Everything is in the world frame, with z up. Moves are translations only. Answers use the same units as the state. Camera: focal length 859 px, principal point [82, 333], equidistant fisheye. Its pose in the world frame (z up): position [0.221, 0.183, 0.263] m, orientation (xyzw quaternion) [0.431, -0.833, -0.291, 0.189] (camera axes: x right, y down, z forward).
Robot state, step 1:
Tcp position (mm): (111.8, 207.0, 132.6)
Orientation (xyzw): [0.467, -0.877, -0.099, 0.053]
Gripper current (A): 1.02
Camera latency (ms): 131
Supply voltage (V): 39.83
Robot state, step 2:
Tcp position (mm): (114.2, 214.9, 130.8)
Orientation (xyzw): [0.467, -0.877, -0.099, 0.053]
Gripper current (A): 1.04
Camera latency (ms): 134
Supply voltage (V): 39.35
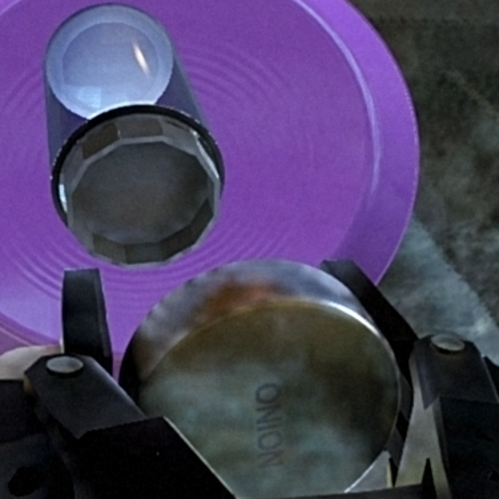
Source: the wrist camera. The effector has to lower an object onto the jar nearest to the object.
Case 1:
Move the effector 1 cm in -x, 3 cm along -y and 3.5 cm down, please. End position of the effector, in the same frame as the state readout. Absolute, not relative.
(104.2, 184.9, 95.8)
